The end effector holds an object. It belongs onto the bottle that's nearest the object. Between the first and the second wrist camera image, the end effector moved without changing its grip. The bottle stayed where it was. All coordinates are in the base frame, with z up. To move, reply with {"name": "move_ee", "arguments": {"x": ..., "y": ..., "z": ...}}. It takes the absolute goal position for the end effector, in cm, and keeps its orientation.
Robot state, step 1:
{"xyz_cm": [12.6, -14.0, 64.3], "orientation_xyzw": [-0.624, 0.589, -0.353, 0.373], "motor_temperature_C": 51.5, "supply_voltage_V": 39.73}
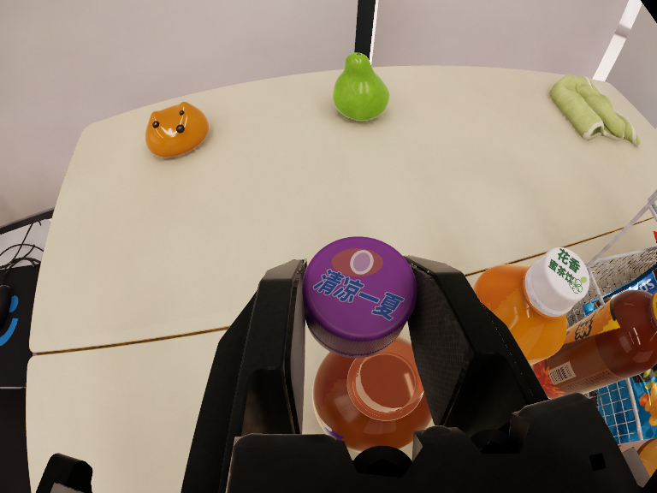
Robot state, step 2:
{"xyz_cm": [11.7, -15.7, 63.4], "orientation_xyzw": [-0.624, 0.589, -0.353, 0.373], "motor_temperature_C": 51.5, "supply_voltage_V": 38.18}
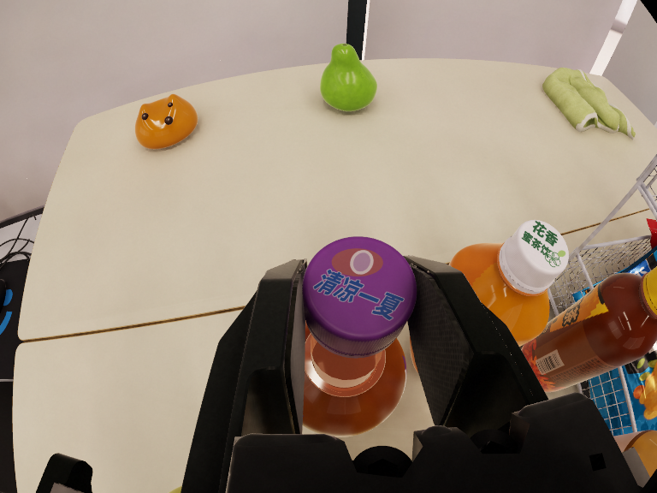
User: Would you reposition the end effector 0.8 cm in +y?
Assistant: {"name": "move_ee", "arguments": {"x": 11.7, "y": -14.9, "z": 63.4}}
